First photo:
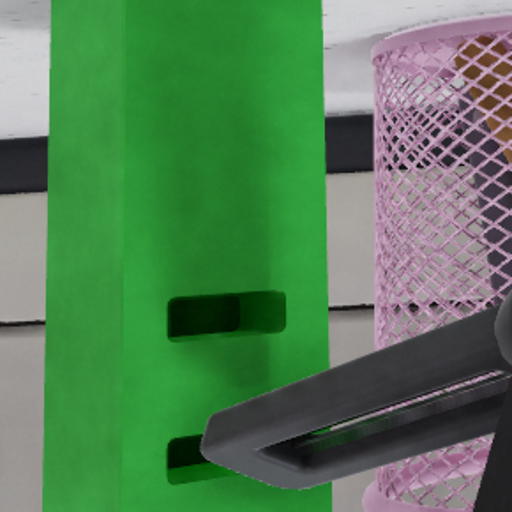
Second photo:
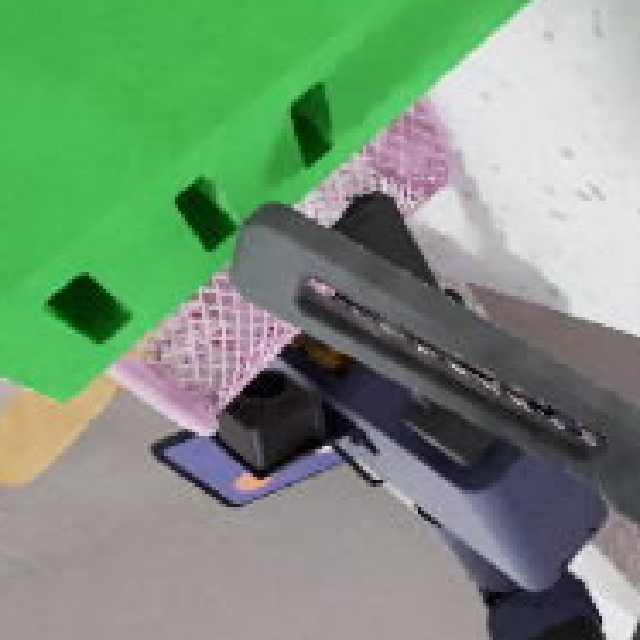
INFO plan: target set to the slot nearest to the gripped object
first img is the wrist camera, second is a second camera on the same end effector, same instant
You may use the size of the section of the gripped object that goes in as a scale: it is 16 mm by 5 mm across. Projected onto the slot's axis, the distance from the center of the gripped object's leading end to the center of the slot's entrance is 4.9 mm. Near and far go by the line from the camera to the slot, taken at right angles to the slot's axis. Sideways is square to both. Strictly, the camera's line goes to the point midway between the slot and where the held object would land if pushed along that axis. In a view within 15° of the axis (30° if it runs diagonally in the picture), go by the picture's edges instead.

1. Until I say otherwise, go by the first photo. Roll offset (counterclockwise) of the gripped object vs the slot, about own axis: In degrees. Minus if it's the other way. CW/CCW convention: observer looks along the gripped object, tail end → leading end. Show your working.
Across its leading end, its midline runs from [239, 476] to [250, 437]
Matched to the slot, that would run from [247, 476] to [242, 436]
So it's rolled about 26° clockwise
Final answer: -26

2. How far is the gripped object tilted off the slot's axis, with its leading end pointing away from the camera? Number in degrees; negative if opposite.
-3

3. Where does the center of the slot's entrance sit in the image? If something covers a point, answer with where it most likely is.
[229, 453]

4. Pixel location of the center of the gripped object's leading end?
[245, 456]

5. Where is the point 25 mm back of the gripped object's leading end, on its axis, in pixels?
[363, 416]

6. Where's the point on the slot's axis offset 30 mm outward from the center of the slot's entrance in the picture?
[345, 473]

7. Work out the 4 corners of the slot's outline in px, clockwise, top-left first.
[166, 439], [287, 421], [288, 466], [166, 486]

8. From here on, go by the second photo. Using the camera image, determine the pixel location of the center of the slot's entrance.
[209, 214]

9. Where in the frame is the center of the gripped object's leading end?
[240, 240]

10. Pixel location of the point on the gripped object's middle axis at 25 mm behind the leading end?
[423, 341]

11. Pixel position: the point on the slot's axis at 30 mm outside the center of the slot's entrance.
[398, 372]

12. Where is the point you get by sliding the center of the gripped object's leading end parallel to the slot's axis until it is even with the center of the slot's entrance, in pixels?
[209, 213]

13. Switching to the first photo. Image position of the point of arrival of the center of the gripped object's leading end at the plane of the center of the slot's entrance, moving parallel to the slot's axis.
[228, 453]
